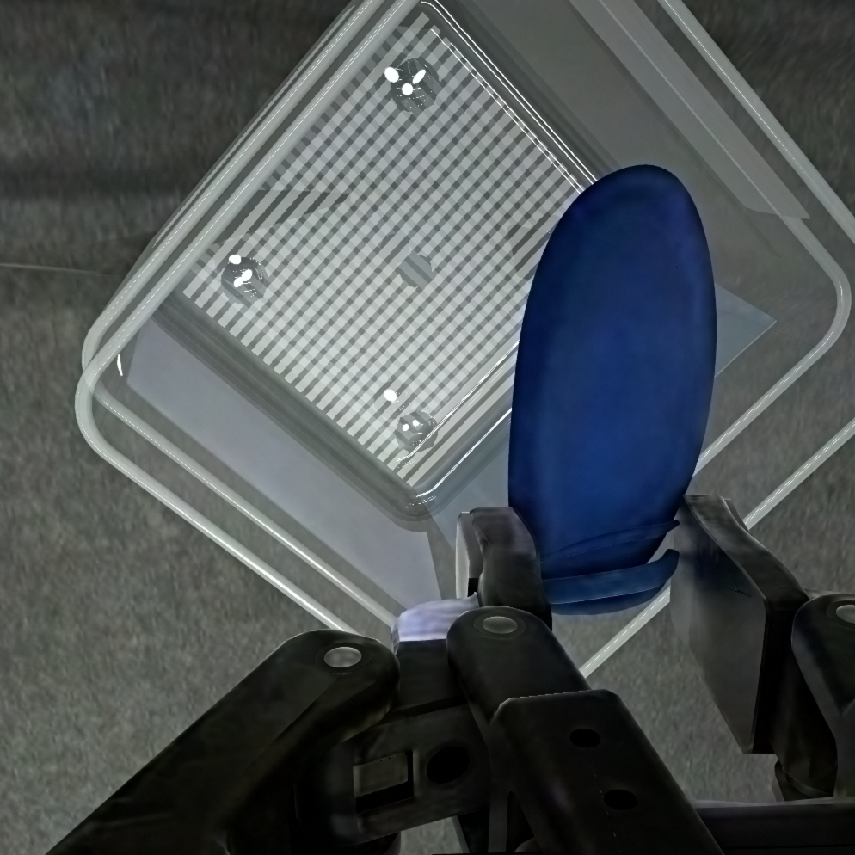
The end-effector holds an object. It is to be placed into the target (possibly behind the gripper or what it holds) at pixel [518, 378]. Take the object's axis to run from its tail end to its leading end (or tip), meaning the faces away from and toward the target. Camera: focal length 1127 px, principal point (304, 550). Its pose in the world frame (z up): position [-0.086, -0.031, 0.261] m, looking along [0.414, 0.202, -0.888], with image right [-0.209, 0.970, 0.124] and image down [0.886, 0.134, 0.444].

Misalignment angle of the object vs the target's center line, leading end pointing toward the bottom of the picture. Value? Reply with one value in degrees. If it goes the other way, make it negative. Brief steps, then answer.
Leading end at (610, 403)
10 mm back along its center line: (628, 419)
If it were straight, that would be at (636, 427)
The difference has a component of 8.3 px toward the top of the picture
At about 6.95 px/mm, that's 8.3 / 6.95 = 1.2 mm
Its tail end leans asin(1.2 / 10) = 7° that way, so its leading end points toward the bottom of the picture
=> +7
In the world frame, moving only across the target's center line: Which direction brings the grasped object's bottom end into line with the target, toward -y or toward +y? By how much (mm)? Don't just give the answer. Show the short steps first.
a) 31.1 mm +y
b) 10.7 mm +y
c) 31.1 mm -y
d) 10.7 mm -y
Move to the right ≈ -10.7 mm, along [-0.21, 0.98, 0.00]
Move toward the bottom of the picture ≈ -0.9 mm, along [0.98, 0.21, 0.00]
y: -10.7 × 0.98 + -0.9 × 0.21 = -10.7 mm
=> d
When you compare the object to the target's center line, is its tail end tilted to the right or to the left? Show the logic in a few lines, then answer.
Leading end at (610, 403)
10 mm back along its center line: (628, 419)
If it were straight, that would be at (636, 427)
The difference has a component of 9.2 px to the left
At about 7.0 px/mm, that's 9.2 / 7.0 = 1.3 mm
Its tail end leans asin(1.3 / 10) = 7° that way, so its leading end points to the right
=> Left
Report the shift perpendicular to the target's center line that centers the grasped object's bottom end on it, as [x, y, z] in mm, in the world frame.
[1.4, -10.7, 0.0]
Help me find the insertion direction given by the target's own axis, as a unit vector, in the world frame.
[0.00, 0.00, -1.00]
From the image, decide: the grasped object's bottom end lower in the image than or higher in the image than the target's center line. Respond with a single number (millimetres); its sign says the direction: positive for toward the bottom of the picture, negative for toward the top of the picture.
+0.9
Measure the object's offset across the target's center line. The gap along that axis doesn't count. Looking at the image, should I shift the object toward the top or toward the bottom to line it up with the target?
Shift it toward the top of the image.
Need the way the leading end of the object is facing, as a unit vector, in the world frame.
[0.09, 0.15, -0.98]
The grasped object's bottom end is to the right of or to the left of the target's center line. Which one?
Right
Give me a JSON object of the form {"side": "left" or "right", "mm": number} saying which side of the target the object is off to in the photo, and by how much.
{"side": "right", "mm": 10.7}
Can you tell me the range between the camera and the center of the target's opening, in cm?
17.6 cm
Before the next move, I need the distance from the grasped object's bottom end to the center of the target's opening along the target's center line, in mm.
10.1
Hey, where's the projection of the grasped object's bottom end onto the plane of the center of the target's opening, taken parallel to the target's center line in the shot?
(586, 381)
